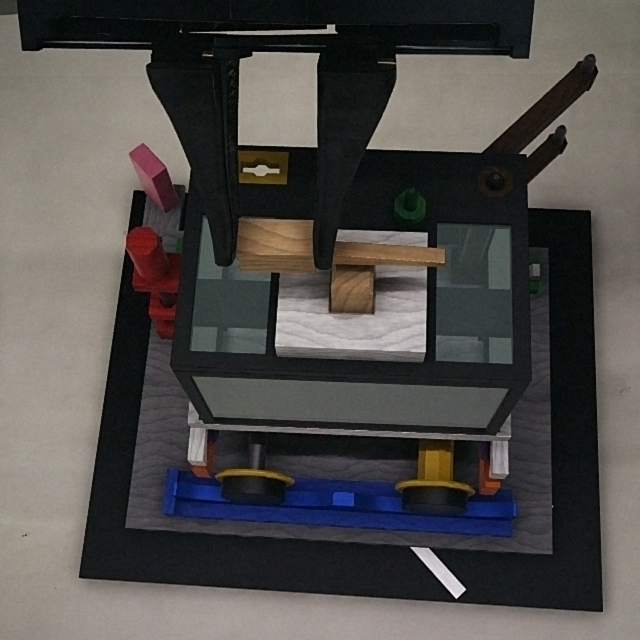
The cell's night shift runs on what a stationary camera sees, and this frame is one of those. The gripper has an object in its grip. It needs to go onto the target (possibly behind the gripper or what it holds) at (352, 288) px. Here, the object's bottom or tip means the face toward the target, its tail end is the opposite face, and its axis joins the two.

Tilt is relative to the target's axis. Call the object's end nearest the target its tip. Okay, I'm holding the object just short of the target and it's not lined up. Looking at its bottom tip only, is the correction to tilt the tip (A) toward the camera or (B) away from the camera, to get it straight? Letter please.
A
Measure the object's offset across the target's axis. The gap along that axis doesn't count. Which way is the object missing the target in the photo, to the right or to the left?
It's missing it to the left.
